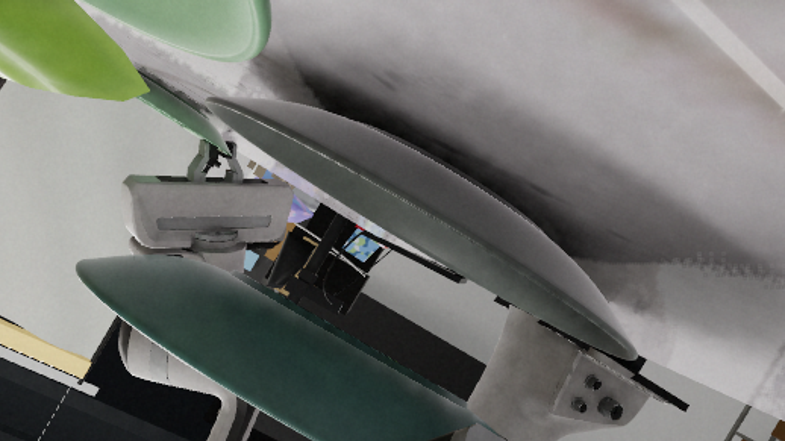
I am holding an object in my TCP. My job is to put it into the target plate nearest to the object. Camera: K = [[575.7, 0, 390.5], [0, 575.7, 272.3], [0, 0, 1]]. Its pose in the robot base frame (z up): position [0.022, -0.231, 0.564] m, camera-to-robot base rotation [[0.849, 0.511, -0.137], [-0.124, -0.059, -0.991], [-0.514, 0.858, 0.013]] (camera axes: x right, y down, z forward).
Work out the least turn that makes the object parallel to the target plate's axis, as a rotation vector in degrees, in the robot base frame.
[8, -2, 0]
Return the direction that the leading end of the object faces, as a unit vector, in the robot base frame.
[-0.04, -0.13, -0.99]
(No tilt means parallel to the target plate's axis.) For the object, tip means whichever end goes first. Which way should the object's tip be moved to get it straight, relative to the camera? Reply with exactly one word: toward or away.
toward
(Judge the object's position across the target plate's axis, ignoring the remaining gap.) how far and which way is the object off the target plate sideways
1.7 mm left
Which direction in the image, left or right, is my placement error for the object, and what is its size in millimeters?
Left, 1.7 mm
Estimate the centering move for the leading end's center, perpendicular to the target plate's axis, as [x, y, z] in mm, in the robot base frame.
[-0.5, -16.3, 0.0]
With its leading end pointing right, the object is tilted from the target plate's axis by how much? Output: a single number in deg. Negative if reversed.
-1
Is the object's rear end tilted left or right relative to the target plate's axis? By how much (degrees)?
Right, 1 degree
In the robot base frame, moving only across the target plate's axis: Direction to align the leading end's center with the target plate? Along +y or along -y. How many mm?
Hard to tell from this view: probably between 31.0 mm -y and 13.0 mm -y. A closer look or another angle would help.
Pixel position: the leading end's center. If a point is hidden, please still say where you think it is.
[351, 335]
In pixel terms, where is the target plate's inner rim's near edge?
[429, 217]
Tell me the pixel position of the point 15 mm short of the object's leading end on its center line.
[330, 372]
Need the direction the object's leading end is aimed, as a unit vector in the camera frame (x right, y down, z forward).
[0.49, -0.86, 0.12]
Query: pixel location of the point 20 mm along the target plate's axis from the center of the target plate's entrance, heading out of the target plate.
[390, 280]
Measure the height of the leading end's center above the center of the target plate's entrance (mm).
44.3 mm
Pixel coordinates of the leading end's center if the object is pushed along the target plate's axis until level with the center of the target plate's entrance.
[414, 231]
